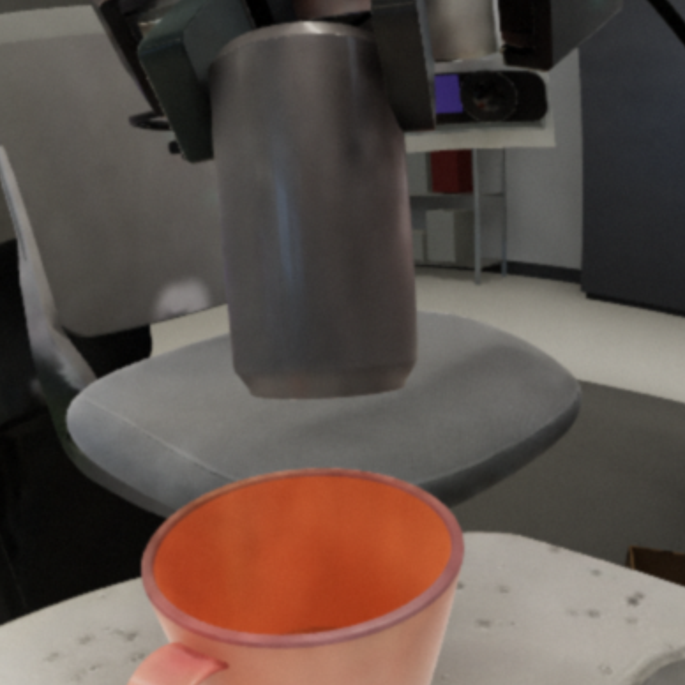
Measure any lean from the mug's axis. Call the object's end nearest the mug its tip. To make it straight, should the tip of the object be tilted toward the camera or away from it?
The tip should be tilted 11.2° away from the camera.
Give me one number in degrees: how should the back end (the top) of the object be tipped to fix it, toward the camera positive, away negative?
+11.2°
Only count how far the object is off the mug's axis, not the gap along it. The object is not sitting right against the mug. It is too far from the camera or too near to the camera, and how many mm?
Too near to the camera, by 1.4 mm.
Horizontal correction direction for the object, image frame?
left
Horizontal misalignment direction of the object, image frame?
right
